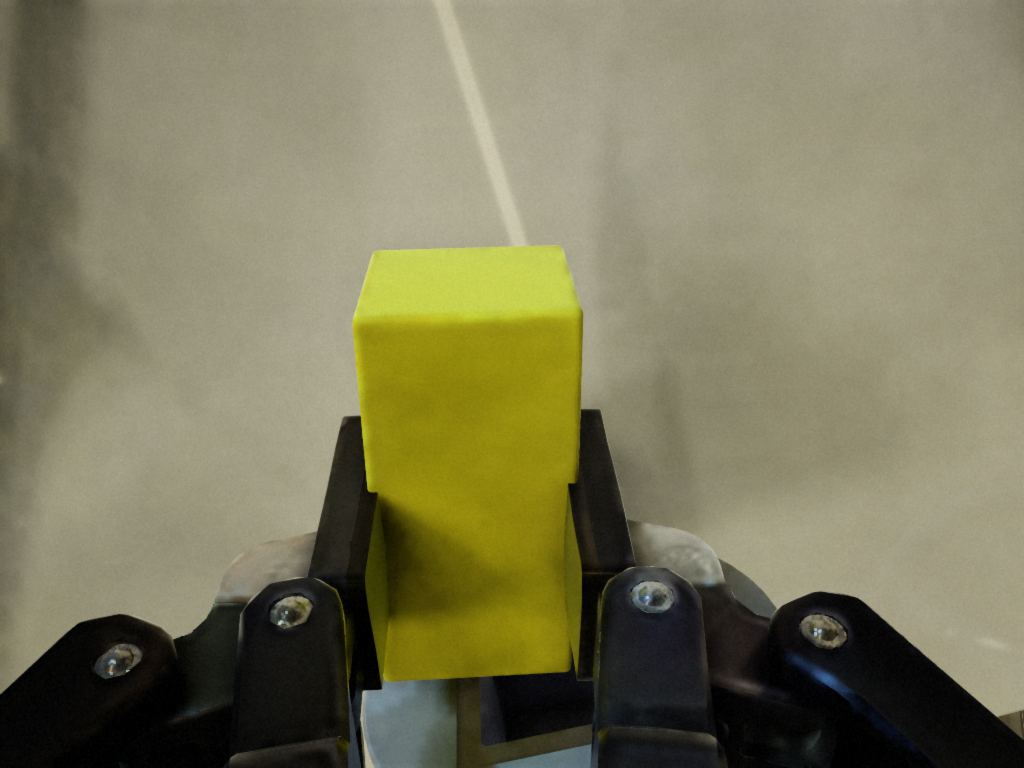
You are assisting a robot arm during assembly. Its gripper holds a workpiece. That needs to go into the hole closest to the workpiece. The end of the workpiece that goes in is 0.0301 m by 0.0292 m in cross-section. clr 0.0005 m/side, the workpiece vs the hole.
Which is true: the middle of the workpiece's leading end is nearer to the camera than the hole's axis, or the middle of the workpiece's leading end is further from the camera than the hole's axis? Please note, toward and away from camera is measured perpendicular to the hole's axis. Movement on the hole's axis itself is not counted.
Further
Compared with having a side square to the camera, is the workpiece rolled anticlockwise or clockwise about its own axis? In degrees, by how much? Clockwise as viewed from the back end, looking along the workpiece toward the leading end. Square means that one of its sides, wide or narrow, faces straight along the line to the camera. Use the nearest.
0 deg
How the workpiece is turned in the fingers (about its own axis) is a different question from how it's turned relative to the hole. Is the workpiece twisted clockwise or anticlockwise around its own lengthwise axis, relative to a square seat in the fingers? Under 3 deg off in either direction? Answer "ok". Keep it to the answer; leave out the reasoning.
ok
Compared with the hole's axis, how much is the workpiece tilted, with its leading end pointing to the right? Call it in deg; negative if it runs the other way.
-10
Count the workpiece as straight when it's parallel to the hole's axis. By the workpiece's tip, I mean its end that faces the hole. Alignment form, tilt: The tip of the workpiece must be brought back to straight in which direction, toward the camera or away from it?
The tip must be brought back 3° toward the camera.
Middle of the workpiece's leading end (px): (477, 618)
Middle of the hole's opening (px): (570, 657)
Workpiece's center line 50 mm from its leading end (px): (467, 346)
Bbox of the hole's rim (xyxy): [474, 582, 686, 746]
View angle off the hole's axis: 49 deg
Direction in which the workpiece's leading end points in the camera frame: [0.01, 0.90, 0.43]
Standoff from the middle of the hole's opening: 0.55 cm
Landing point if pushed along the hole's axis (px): (483, 643)
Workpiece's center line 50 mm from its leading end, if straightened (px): (404, 349)
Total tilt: 11 deg
